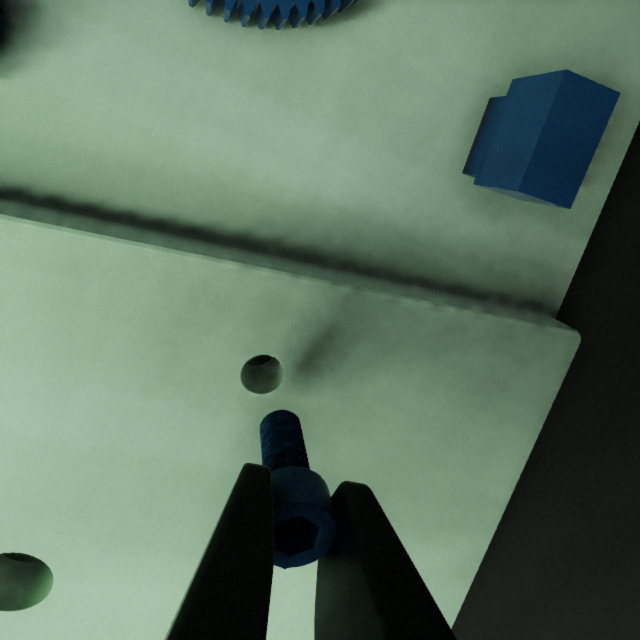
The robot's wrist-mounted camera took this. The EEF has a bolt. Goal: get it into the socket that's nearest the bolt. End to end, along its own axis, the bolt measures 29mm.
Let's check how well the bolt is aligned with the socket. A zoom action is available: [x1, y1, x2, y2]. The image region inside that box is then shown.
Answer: [160, 320, 390, 550]
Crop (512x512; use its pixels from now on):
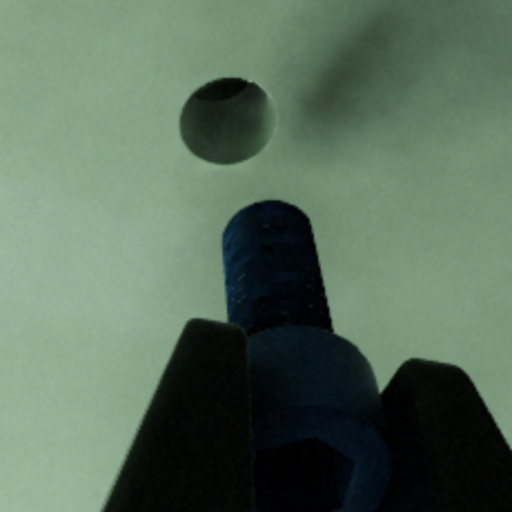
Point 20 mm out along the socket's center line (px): [255, 237]
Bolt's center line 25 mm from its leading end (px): [293, 443]
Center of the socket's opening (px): [228, 122]
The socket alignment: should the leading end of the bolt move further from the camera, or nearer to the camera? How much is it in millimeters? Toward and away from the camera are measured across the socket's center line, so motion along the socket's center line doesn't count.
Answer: Nearer, 6.8 mm
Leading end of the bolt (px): [267, 235]
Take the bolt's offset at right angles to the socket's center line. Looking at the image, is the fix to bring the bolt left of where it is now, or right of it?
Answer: The fix is to bring it left.
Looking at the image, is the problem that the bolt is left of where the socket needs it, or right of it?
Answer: It's right of it.
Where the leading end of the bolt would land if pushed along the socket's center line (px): [253, 180]
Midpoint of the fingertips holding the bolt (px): [286, 378]
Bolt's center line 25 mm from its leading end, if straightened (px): [317, 435]
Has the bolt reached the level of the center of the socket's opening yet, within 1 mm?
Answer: No
